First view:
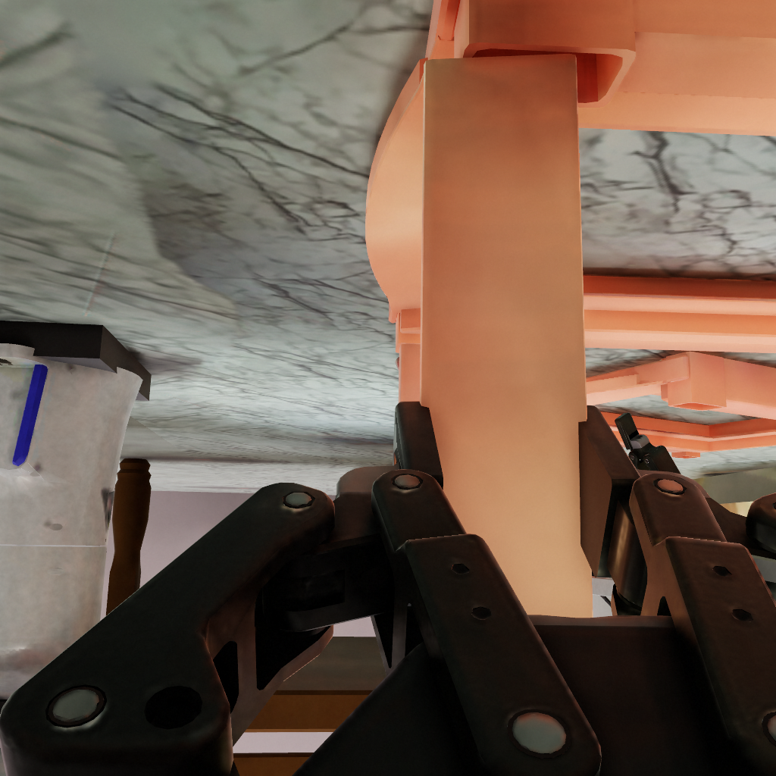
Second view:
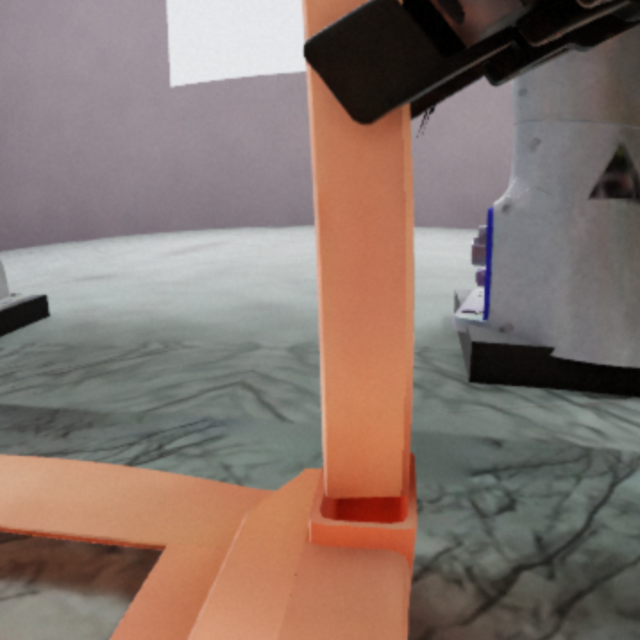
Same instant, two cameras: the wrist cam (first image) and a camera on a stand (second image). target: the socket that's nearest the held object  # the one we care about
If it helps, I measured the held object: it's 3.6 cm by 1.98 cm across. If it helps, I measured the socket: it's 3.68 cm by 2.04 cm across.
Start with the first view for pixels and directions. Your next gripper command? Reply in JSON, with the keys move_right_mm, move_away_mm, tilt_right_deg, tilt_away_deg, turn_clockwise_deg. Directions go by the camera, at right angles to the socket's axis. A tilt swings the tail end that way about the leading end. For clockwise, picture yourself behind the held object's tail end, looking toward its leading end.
{"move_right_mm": 10.5, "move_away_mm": 0.3, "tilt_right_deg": 0, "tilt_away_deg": -1, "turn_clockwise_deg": 8}
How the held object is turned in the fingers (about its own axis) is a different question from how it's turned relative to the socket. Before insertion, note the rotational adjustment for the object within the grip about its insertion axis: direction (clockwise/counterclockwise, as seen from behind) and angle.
Clockwise, 7.9°
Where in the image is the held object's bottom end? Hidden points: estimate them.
(497, 81)
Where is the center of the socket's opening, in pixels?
(540, 77)
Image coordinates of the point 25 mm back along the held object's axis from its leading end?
(498, 174)
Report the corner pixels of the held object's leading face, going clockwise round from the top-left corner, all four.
(423, 59), (577, 53), (566, 101), (427, 105)
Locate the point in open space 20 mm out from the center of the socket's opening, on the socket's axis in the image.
(542, 151)
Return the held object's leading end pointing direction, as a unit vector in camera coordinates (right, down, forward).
[0.02, -0.98, 0.19]
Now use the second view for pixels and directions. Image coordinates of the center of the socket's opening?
(367, 483)
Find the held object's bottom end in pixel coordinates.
(361, 463)
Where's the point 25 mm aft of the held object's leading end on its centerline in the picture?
(361, 371)
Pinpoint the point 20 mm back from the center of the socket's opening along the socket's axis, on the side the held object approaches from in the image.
(369, 406)
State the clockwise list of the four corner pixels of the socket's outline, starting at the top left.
(333, 450), (407, 453), (409, 525), (316, 519)
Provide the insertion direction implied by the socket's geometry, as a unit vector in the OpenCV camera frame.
[0.04, 0.90, 0.43]
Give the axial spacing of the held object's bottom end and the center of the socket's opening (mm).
0.2 mm
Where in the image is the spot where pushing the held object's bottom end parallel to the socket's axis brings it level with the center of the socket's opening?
(361, 464)
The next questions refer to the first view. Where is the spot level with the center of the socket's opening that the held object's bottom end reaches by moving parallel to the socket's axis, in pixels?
(497, 80)
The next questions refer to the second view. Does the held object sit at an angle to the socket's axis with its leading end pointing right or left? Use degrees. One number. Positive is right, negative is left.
0.8
